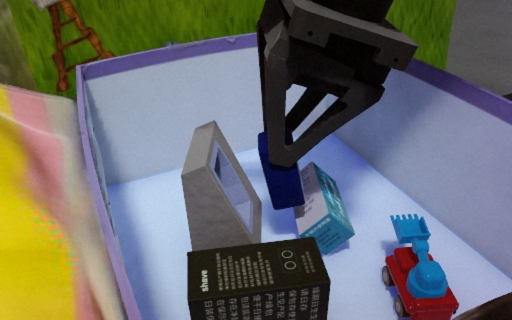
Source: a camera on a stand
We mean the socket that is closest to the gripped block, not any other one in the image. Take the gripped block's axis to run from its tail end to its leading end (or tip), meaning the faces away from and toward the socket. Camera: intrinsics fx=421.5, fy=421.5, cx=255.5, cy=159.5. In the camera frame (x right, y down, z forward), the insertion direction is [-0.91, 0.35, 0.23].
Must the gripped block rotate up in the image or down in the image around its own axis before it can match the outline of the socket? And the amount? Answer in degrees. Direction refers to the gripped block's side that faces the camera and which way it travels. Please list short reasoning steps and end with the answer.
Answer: Across its leading end, its midline runs from (257, 142) to (272, 199)
Matched to the socket, that would run from (257, 141) to (272, 200)
So it's rolled about 2° down in the image
Final answer: 2° up
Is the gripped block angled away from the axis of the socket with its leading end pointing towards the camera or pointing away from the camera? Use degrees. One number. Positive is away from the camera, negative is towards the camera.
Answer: -7
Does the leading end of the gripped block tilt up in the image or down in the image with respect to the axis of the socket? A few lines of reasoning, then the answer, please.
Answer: Leading end at (265, 172)
20 mm back along its center line: (293, 166)
If it were straight, that would be at (291, 162)
The difference has a component of 4.8 px down in the image
At about 1.44 px/mm, that's 4.8 / 1.44 = 3.3 mm
Its tail end leans asin(3.3 / 20) = 9° that way, so its leading end points up in the image
Final answer: up
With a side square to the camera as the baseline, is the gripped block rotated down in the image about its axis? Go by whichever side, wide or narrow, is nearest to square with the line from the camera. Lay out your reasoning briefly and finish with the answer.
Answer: Across its leading end, its midline runs from (257, 142) to (272, 199)
Square to the camera, that would run from (258, 137) to (272, 207)
So it's rolled about 35° down in the image
Final answer: yes
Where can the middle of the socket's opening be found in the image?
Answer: (233, 187)
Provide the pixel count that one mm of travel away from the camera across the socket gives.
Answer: 0.4
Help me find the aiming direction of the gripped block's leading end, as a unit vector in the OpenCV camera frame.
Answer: [-0.97, 0.19, 0.11]
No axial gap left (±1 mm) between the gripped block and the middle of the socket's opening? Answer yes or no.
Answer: no
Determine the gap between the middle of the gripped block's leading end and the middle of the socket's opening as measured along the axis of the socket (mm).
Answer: 26.0
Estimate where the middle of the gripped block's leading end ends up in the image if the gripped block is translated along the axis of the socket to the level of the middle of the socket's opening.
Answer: (232, 184)
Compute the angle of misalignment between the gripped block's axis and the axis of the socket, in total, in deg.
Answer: 12
